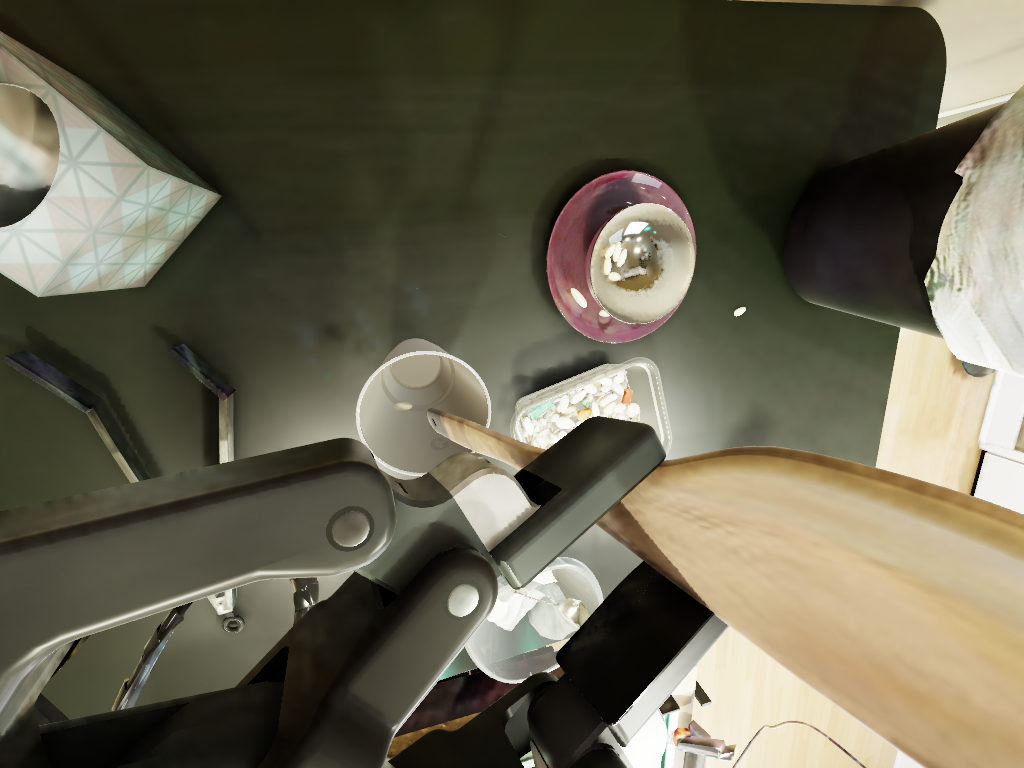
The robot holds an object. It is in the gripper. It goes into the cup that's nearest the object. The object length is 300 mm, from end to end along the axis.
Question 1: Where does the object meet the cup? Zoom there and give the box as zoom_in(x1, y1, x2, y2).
zoom_in(280, 260, 550, 530)
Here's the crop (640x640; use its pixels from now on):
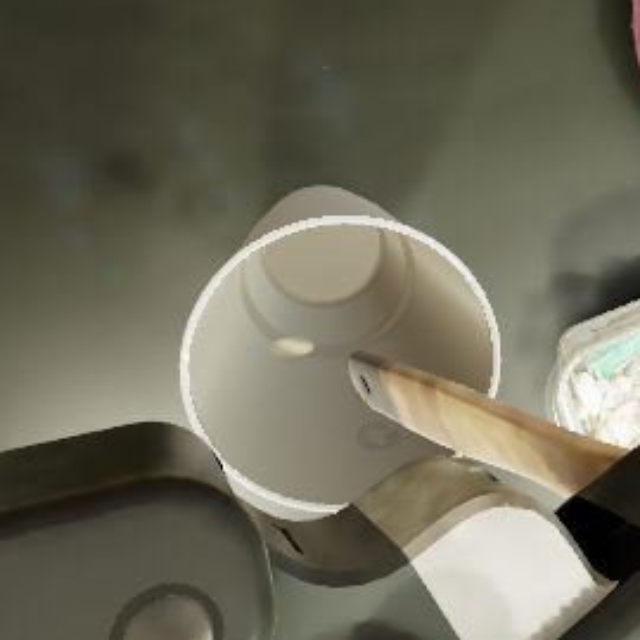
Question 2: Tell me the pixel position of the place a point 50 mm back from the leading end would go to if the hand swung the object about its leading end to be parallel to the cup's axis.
[380, 450]
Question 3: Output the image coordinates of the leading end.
[363, 379]
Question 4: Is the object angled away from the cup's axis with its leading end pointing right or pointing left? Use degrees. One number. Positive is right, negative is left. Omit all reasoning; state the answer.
-11
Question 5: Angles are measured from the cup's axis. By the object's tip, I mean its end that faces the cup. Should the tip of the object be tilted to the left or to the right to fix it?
The tip should be tilted to the right.
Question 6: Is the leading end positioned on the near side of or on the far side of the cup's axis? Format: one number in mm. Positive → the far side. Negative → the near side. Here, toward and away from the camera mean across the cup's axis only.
-3
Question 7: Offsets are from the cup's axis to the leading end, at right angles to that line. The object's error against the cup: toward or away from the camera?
Toward
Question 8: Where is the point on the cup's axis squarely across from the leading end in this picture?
[351, 393]
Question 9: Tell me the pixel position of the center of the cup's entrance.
[346, 370]
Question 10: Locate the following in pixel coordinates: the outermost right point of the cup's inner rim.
[492, 336]
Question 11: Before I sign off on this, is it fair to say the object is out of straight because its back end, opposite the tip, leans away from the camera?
No
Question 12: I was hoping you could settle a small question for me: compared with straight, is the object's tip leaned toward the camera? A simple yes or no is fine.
No
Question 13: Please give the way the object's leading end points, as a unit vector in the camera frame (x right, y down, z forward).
[-0.39, -0.03, 0.92]
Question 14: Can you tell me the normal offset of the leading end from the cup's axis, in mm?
5 mm
